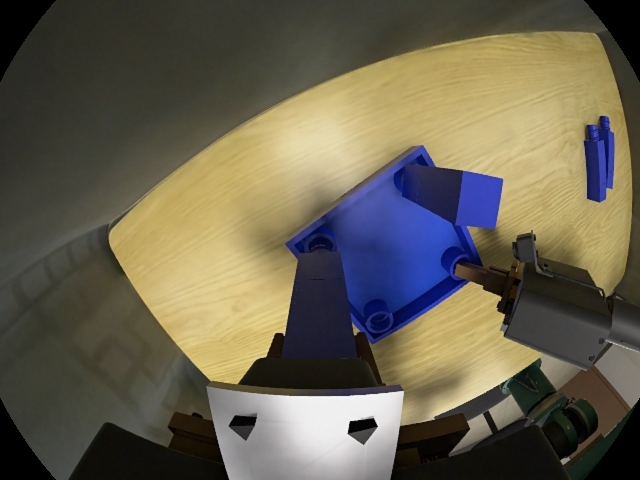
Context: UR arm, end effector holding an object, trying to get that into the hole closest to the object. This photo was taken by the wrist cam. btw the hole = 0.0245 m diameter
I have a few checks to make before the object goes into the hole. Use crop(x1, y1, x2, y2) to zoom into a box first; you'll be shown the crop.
crop(260, 210, 400, 350)
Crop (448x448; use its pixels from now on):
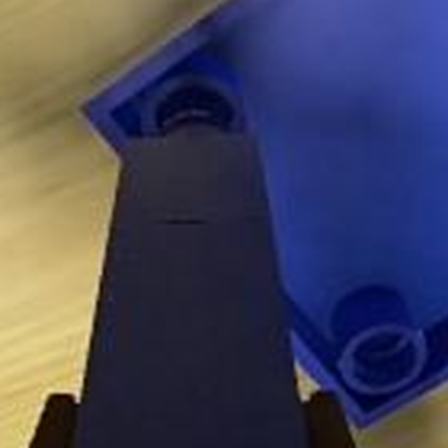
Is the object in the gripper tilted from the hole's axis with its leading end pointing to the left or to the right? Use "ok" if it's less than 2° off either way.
ok
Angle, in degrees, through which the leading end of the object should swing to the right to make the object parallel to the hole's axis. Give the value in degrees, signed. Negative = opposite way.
1
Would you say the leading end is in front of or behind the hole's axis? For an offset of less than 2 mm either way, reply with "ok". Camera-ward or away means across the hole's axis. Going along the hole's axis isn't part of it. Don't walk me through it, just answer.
In front
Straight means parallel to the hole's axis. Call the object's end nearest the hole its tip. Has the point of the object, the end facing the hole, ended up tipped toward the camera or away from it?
Toward the camera
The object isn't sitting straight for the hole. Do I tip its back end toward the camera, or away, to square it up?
Toward
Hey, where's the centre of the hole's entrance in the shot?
(194, 124)
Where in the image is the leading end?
(194, 146)
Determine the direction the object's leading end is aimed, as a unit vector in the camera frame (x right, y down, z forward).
[0.00, -0.38, 0.92]
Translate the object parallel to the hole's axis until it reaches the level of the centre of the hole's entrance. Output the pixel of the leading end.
(196, 108)
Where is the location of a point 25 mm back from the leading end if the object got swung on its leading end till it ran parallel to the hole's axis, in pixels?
(193, 187)
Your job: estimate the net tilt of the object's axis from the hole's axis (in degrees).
4°
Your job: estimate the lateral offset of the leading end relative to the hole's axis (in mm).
5 mm
